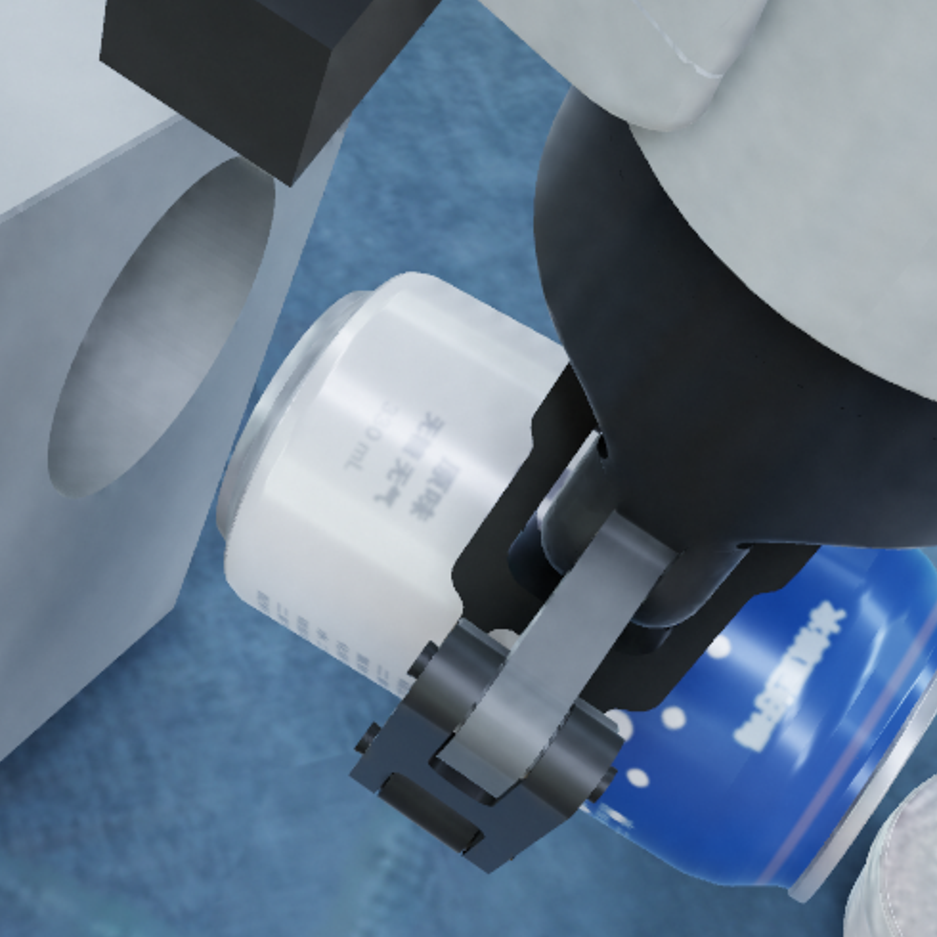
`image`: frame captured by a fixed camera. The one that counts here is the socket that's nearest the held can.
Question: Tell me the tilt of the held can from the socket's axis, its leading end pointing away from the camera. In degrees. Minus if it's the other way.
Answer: 0
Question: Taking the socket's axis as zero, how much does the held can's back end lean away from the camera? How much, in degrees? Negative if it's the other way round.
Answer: 0
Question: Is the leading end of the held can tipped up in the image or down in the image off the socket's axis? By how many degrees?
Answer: down, 1°
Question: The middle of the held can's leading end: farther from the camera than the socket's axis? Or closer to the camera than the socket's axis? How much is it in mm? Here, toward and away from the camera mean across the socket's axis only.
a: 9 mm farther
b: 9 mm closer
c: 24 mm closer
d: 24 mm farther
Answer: a
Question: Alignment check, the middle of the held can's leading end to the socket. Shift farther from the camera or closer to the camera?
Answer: closer
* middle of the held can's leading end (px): (293, 414)
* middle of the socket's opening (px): (164, 331)
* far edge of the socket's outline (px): (214, 361)
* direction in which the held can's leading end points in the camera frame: [-0.81, -0.52, 0.28]
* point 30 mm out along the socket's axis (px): (307, 417)
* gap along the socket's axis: 25 mm
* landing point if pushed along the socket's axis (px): (176, 343)
